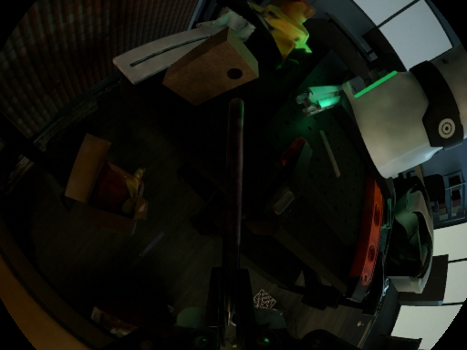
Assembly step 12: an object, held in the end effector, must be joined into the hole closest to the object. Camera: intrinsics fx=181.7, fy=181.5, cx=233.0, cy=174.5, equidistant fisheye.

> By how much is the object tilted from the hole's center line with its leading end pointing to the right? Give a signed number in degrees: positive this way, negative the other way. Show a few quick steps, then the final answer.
Leading end at (236, 101)
50 mm back along its center line: (233, 182)
If it were straight, that would be at (233, 180)
The difference has a component of 0.9 px to the right
At about 1.97 px/mm, that's 0.9 / 1.97 = 0.5 mm
Its rear end leans asin(0.5 / 50) = 1° that way, so its leading end points to the left
Answer: -1
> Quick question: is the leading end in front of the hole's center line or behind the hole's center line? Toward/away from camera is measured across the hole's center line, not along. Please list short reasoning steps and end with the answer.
Leading end at (236, 101), hole at (234, 73)
Gap along the axis ≈ 22.0 mm
Pushed straight in, it lands at (237, 77)
Its miss has a component of 3.3 px away from the viewer
Scale that way ≈ 1.06 px/mm
Offset = 3.3 / 1.06 = 3.1 mm
Answer: Behind
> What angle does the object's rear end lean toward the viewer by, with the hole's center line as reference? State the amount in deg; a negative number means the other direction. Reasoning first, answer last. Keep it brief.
If it were straight, the object would be seen about 49° from end-on
It's seen about 55° from end-on
Its rear end leans 55 - 49 = 6° away from the viewer, so its leading end points toward the viewer
Answer: -6
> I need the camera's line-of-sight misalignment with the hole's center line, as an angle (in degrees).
41 degrees
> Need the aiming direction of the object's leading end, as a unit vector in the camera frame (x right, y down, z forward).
[0.04, -0.98, 0.19]
